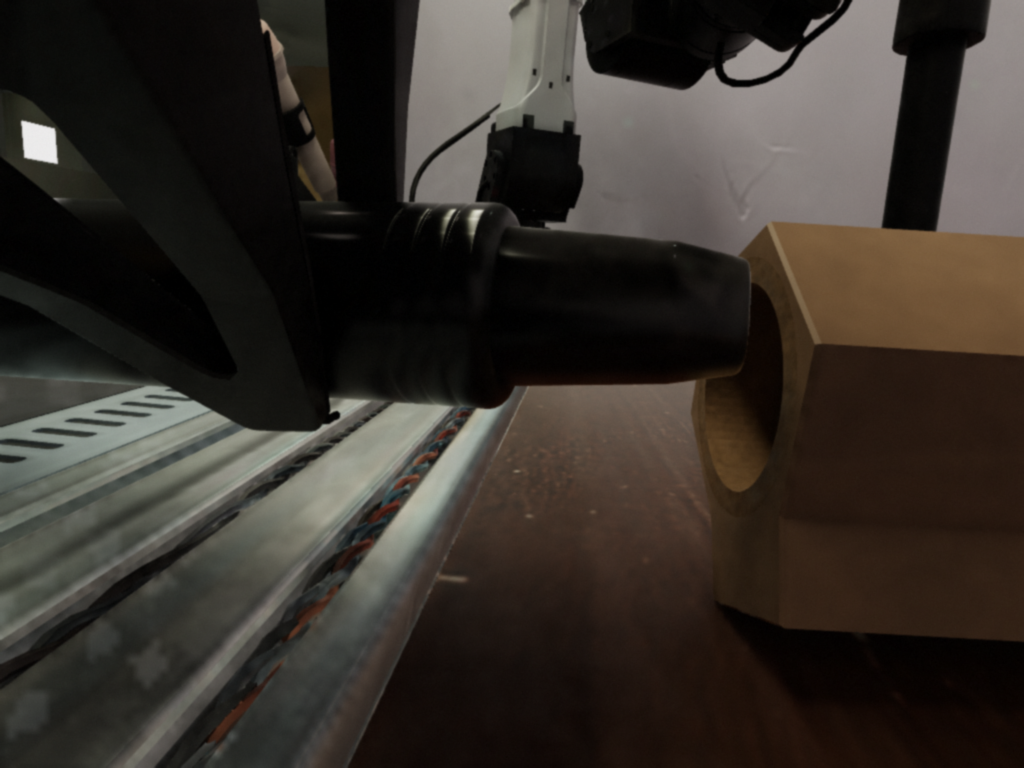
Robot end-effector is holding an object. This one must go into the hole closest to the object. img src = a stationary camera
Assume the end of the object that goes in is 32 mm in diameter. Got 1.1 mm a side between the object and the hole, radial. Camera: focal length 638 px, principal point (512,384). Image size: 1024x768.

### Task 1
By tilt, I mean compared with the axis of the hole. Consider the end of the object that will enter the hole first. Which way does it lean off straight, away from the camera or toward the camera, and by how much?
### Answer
Toward the camera, 13°
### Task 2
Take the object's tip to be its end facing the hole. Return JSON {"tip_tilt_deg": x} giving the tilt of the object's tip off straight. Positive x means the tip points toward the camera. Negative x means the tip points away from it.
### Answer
{"tip_tilt_deg": 13}
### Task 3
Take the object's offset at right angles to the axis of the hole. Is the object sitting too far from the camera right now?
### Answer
No
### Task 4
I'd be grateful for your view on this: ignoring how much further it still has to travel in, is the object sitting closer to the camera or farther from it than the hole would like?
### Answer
closer
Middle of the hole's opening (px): (737,386)
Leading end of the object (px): (744,317)
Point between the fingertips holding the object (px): (328,347)
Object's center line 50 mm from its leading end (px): (419,304)
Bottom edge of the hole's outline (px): (729,488)
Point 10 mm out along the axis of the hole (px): (677,383)
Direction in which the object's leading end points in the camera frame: [0.97, 0.06, -0.22]
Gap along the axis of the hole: 0.005 m
